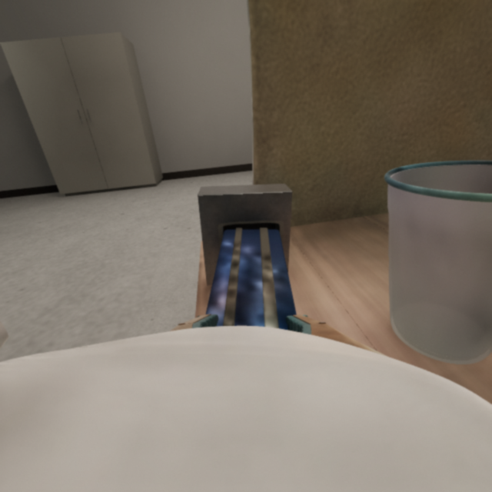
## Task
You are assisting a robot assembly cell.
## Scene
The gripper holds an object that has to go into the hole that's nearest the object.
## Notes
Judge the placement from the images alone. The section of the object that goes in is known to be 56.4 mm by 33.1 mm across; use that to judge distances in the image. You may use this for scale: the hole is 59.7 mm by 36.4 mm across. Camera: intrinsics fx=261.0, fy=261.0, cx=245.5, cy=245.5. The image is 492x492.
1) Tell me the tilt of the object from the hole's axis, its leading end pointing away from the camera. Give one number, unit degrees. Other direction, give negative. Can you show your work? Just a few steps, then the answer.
If it were straight, the object would be seen about 24° from end-on
It's seen about 28° from end-on
Its back end leans 28 - 24 = 4° further from the camera, so its leading end points nearer to the camera
Final answer: -4
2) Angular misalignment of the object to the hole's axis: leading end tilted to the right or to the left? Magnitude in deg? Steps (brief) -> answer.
Leading end at (251, 241)
50 mm back along its center line: (251, 268)
If it were straight, that would be at (256, 264)
The difference has a component of 6.0 px to the left
At about 1.15 px/mm, that's 6.0 / 1.15 = 5.2 mm
Its back end leans asin(5.2 / 50) = 6° that way, so its leading end points to the right
Final answer: 6° right
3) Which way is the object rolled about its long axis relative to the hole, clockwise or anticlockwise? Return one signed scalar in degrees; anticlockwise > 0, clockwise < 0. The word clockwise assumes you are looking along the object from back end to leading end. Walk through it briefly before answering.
Across its leading end, its midline runs from (225, 241) to (278, 241)
Matched to the hole, that would run from (225, 241) to (278, 241)
So it's rolled about 0°
Final answer: 0
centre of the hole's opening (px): (251, 239)
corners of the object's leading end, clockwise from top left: (224, 227), (279, 227), (277, 255), (226, 255)
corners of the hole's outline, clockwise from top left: (222, 224), (279, 222), (278, 253), (224, 256)
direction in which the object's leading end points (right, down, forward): [0.02, -0.48, 0.88]
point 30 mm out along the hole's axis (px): (254, 252)
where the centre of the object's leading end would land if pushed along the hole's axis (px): (251, 239)
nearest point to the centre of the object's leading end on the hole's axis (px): (251, 241)
